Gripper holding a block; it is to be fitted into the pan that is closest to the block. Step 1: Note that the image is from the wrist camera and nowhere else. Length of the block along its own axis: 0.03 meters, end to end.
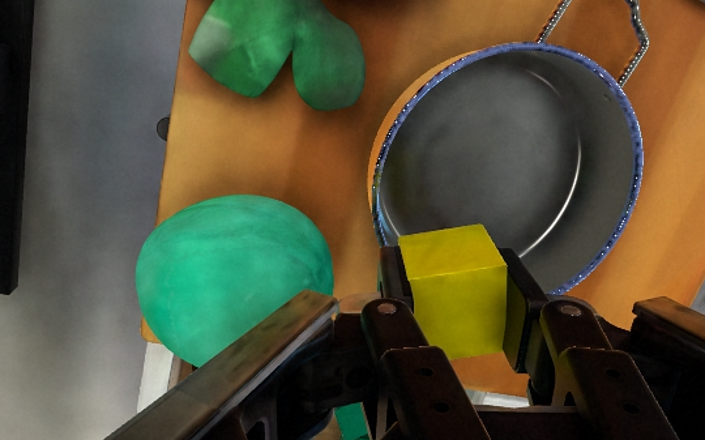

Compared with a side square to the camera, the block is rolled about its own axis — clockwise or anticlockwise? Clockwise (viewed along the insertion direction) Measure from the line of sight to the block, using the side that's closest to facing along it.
clockwise

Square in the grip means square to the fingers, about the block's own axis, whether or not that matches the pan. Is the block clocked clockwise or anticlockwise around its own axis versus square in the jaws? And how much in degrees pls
8° anticlockwise

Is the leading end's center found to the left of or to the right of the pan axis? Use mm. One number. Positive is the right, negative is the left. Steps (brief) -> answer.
Leading end at [441, 268], pan at [510, 192]
Gap along the axis ≈ 18.0 mm
Pushed straight in, it lands at [426, 248]
Its miss has a component of 78.9 px to the left
Scale that way ≈ 2.72 px/mm
Offset = 78.9 / 2.72 = 29.0 mm
Final answer: -29.0

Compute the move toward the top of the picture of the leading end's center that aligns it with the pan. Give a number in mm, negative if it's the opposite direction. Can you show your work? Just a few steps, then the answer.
Leading end at [441, 268], pan at [510, 192]
Gap along the axis ≈ 18.0 mm
Pushed straight in, it lands at [426, 248]
Its miss has a component of 52.4 px toward the bottom of the picture
Scale that way ≈ 2.67 px/mm
Offset = 52.4 / 2.67 = 19.6 mm
Final answer: +19.6

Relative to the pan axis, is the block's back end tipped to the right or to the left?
left

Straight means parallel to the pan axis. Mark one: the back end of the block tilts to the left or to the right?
left
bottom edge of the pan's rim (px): [496, 310]
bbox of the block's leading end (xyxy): [396, 222, 483, 312]
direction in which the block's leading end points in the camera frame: [-0.06, -0.41, 0.91]
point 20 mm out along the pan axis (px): [536, 210]
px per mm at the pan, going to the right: 2.7
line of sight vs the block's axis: 29°
